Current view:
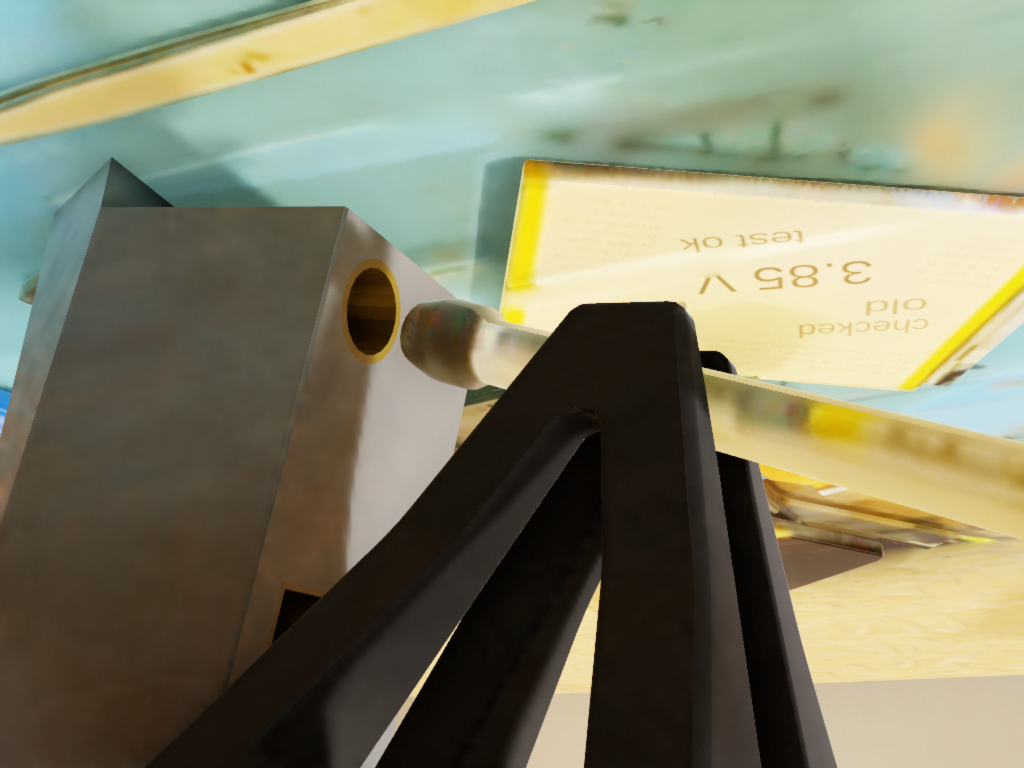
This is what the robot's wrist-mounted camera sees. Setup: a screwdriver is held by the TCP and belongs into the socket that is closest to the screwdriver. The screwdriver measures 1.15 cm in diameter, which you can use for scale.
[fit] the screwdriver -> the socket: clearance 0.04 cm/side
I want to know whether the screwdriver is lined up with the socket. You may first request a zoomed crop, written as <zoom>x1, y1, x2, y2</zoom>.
<zoom>260, 140, 560, 440</zoom>
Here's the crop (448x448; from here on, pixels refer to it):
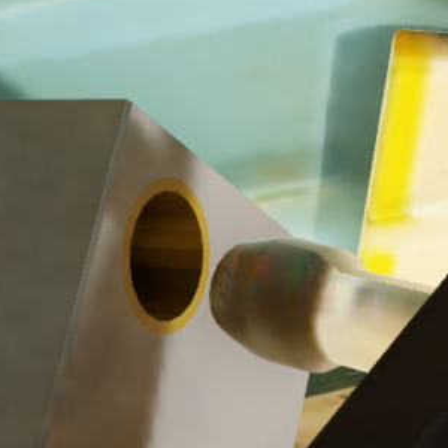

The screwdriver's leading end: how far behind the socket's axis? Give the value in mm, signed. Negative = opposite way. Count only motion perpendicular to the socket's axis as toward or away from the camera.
-0.3

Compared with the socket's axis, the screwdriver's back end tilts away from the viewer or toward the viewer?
toward

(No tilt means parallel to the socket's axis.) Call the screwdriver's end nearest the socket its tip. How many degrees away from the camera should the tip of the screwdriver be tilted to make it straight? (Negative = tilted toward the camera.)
-16°

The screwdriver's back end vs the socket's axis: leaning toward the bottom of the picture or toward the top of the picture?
down

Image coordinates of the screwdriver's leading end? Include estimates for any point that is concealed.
(246, 289)

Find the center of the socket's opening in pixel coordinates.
(167, 256)

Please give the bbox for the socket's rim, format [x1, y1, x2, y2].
[129, 190, 203, 321]

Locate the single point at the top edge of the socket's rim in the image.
(170, 190)

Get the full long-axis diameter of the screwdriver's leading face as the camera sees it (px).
106

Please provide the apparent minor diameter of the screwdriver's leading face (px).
76

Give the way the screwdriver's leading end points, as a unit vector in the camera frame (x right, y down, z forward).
[-0.72, -0.21, 0.66]

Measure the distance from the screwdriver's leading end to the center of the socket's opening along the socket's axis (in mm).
8.9

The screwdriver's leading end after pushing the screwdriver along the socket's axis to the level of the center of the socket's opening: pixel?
(164, 284)

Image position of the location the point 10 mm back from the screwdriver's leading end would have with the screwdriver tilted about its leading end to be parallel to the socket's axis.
(342, 295)

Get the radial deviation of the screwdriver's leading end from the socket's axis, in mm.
2.7
